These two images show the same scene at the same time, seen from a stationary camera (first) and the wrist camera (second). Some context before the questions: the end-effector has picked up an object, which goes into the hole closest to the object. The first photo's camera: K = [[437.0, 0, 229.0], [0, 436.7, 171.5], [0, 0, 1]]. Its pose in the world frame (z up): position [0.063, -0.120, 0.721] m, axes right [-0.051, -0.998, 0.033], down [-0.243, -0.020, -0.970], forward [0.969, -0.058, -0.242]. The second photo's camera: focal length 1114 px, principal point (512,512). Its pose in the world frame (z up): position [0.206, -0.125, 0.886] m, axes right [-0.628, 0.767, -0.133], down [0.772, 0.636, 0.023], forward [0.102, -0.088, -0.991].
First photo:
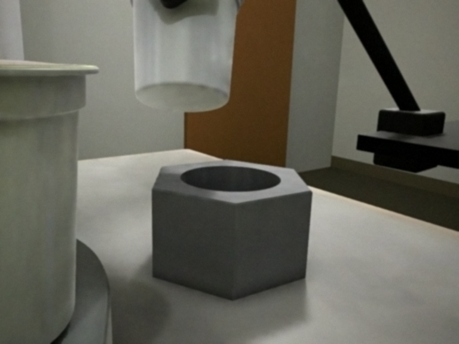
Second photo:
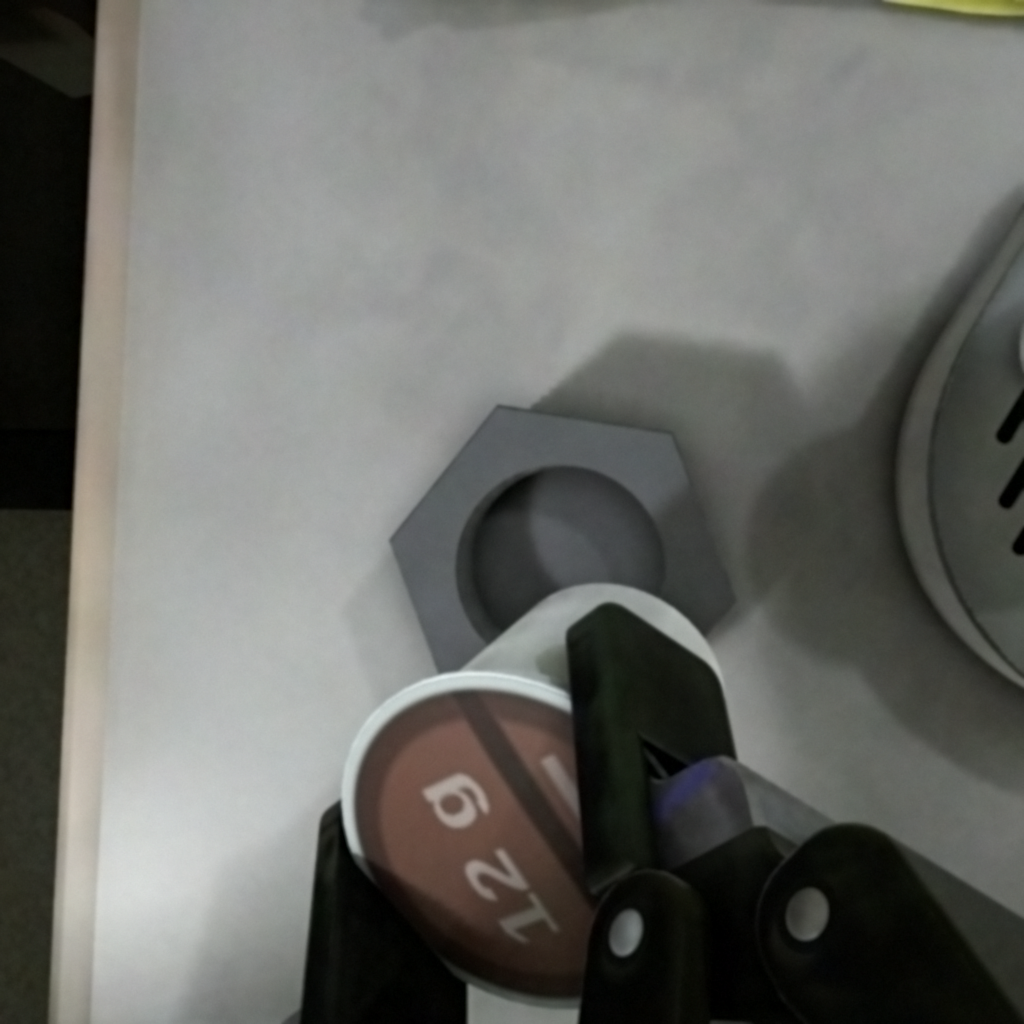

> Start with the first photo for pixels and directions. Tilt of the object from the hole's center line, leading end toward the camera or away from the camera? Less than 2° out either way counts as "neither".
Toward
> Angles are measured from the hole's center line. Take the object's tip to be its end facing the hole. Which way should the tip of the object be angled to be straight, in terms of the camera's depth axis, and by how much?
Away from the camera, 22°
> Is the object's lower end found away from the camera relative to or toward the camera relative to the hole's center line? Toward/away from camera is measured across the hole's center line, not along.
Away
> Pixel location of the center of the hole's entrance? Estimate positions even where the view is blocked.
(230,177)
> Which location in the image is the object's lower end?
(182,100)
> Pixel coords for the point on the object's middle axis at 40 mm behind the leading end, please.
(185,3)
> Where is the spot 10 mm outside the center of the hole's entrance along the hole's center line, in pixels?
(231,152)
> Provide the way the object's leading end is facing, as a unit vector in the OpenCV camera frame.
[-0.02, 0.99, -0.15]
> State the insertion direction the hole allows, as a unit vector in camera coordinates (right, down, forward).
[-0.03, 0.97, 0.24]
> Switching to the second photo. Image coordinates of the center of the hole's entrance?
(559,570)
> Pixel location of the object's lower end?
(614,685)
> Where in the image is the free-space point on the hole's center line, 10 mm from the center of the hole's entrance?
(554,574)
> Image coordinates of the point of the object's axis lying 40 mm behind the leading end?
(526,824)
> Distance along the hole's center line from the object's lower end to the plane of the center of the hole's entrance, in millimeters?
29.3 mm
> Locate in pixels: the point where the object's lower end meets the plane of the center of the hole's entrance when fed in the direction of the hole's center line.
(621,657)
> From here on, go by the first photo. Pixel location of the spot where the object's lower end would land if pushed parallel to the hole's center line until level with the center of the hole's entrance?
(182,173)
